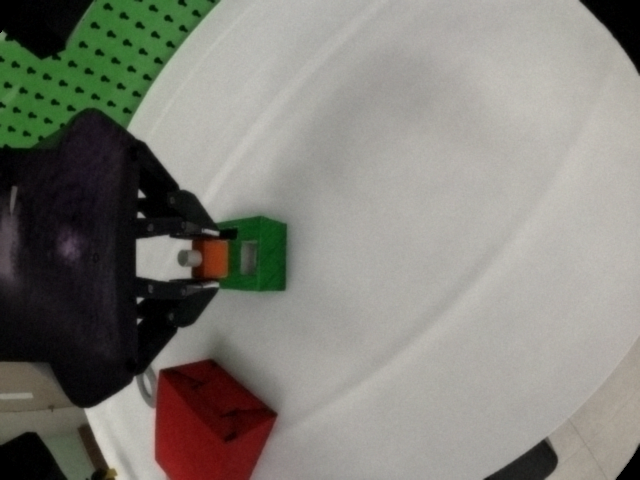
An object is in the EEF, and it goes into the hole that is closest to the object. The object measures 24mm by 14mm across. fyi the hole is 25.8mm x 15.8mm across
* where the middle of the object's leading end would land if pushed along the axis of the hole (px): (247, 261)
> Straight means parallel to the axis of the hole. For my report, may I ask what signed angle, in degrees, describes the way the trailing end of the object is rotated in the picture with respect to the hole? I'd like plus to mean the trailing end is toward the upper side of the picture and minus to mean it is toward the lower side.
-3°
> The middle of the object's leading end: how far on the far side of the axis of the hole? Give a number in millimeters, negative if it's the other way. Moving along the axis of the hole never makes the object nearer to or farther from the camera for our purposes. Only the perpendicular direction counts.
-0.4
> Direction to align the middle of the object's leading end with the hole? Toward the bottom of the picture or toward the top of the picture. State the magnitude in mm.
up, 3.0 mm
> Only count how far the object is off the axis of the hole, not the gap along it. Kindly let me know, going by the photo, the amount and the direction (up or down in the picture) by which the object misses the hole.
Down, 3.0 mm
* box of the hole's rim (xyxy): [239, 239, 256, 275]
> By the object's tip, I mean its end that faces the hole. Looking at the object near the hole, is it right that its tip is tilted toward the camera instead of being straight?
No
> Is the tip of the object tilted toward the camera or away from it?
away
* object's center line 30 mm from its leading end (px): (189, 258)
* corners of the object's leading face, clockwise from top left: (215, 242), (229, 241), (229, 276), (215, 275)
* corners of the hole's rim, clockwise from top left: (240, 240), (256, 239), (255, 275), (239, 274)
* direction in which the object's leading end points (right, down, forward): [0.34, 0.07, 0.94]
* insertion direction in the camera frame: [0.46, 0.13, 0.88]
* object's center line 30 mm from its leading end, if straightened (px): (186, 255)
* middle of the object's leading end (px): (222, 259)
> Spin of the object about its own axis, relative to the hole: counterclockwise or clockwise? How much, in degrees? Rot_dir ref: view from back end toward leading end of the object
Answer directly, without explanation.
clockwise, 1 degree
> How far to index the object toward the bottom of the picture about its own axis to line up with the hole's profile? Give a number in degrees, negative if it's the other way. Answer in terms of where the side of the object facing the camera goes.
-1
